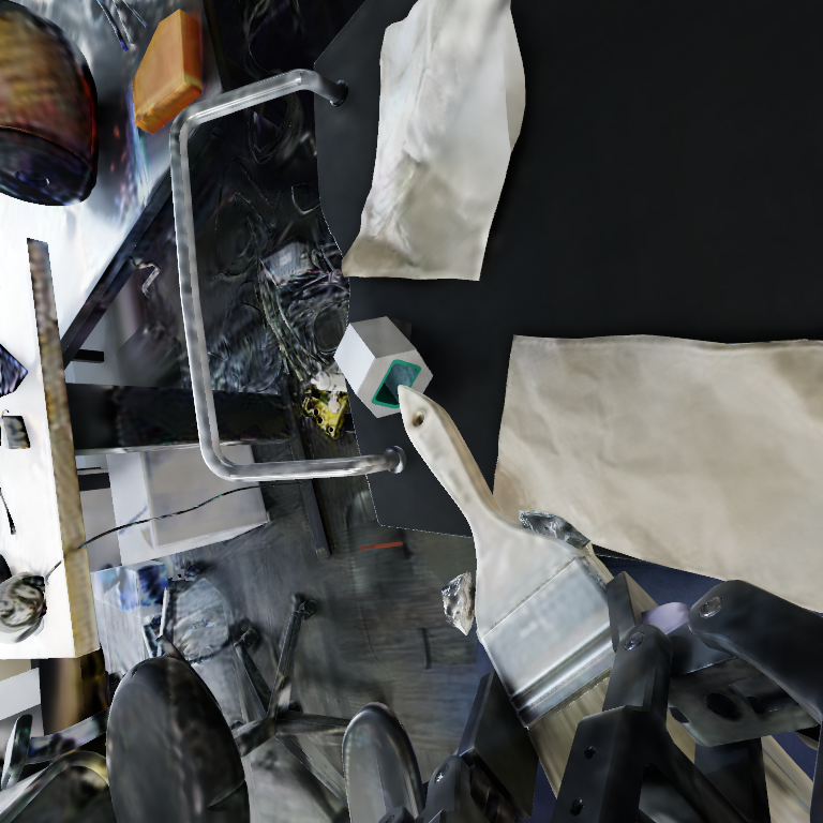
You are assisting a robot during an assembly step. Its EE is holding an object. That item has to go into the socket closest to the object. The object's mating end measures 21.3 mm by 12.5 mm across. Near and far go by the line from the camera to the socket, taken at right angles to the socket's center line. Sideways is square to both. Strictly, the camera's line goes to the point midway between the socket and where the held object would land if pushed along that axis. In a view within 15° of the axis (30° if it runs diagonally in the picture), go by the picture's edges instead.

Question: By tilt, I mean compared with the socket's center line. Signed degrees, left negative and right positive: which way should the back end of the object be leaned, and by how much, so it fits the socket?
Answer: +3°

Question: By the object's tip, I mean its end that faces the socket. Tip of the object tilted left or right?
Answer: Right

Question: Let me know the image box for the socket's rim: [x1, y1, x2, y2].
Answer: [374, 362, 418, 405]

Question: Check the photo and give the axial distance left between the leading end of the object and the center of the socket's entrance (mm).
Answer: 12.1 mm

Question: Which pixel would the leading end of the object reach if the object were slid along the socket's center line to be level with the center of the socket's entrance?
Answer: (397, 377)

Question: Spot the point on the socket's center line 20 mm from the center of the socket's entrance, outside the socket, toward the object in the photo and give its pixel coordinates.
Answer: (410, 404)

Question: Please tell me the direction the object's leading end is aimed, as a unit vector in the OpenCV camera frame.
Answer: [-0.38, -0.61, 0.69]

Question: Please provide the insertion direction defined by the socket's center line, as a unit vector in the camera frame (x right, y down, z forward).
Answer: [-0.42, -0.57, 0.70]

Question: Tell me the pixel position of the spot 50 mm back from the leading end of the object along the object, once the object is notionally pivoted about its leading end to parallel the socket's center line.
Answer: (448, 445)

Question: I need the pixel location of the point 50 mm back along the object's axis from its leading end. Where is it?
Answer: (444, 449)

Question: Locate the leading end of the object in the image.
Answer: (405, 388)

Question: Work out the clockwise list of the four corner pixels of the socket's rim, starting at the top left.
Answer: (394, 362), (418, 369), (397, 405), (374, 400)

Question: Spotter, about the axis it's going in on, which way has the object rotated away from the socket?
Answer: Clockwise

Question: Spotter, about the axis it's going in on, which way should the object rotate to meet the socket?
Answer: Counterclockwise

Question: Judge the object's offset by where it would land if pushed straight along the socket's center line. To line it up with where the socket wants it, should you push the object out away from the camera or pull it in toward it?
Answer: Push out

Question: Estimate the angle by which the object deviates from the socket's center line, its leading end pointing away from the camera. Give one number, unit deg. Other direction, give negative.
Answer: -1
